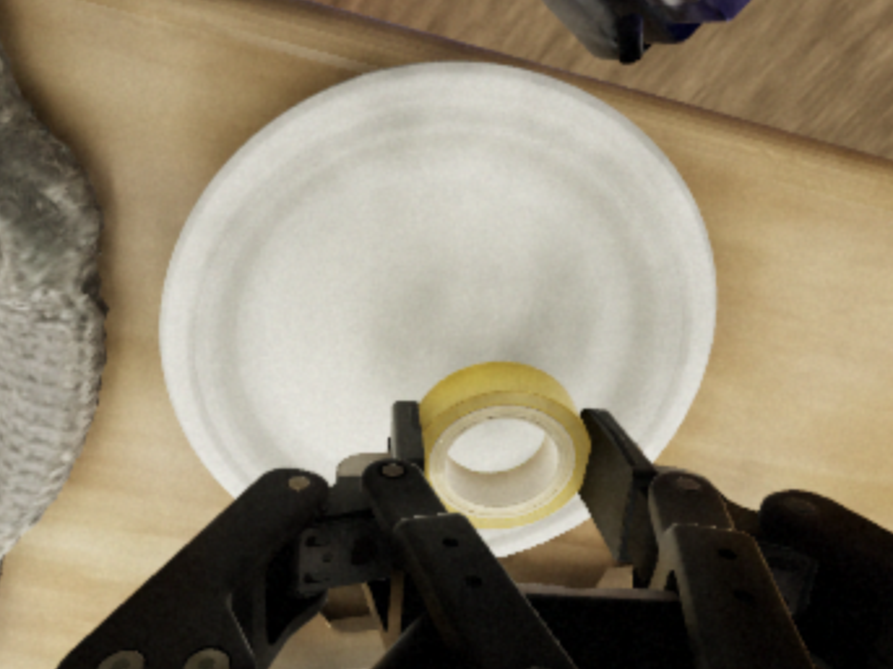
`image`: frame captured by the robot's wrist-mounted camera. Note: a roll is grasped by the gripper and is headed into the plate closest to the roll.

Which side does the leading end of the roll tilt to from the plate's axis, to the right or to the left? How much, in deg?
4° right
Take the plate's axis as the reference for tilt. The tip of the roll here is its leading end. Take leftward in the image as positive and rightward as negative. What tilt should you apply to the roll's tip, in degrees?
4°
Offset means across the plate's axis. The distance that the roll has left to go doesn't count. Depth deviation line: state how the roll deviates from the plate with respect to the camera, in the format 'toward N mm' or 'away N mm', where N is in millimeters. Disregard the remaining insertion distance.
away 17.3 mm
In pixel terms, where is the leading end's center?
(492, 431)
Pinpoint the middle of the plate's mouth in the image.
(438, 371)
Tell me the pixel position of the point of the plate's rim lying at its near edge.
(354, 121)
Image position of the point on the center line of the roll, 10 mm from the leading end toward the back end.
(498, 454)
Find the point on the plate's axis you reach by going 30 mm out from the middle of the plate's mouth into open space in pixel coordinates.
(455, 432)
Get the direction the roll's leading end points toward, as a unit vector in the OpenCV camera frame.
[0.03, -0.50, 0.86]
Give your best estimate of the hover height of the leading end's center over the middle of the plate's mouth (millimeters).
10.1
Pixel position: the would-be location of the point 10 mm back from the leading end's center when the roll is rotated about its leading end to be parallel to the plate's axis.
(500, 452)
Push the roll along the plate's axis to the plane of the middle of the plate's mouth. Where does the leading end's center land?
(485, 411)
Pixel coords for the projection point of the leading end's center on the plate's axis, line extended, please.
(443, 390)
